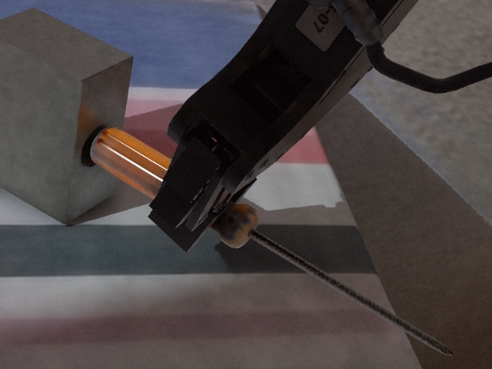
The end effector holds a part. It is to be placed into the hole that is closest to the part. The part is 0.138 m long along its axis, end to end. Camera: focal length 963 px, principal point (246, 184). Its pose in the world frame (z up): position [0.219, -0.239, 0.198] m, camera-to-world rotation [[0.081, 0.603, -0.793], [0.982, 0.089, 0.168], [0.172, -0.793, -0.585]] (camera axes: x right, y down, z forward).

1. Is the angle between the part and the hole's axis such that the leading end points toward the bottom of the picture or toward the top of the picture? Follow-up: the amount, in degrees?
2.7° up

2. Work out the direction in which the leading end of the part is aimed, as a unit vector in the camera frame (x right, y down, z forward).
[-0.83, -0.49, 0.28]

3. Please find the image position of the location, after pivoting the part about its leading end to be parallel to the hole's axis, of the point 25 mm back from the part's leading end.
(157, 171)

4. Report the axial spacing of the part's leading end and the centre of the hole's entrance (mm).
0.9

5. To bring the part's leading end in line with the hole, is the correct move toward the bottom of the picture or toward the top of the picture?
Down

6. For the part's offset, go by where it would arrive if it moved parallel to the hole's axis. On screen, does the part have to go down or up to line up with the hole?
Down

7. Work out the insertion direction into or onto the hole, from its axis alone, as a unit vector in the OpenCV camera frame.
[-0.83, -0.43, 0.34]

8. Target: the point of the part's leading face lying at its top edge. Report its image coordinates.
(108, 124)

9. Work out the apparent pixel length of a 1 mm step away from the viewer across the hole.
1.4

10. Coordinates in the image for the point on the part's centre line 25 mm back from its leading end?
(156, 175)

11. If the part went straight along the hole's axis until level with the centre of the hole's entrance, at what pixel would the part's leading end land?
(97, 139)

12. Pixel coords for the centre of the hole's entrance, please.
(96, 146)

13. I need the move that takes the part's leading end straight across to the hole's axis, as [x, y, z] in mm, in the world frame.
[0.1, 0.0, -2.8]

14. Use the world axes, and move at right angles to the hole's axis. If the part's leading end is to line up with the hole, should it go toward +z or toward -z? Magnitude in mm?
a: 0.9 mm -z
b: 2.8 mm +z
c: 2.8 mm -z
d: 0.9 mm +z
c

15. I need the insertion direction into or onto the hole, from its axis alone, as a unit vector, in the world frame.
[-0.60, -0.80, 0.00]

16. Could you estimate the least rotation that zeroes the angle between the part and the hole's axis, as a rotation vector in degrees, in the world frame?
[3, -3, -1]

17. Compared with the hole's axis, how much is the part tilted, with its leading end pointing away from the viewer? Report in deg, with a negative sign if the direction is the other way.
-3.6

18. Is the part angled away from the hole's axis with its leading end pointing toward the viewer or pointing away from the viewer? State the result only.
Toward

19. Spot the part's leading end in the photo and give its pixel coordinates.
(99, 140)

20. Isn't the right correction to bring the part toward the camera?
No
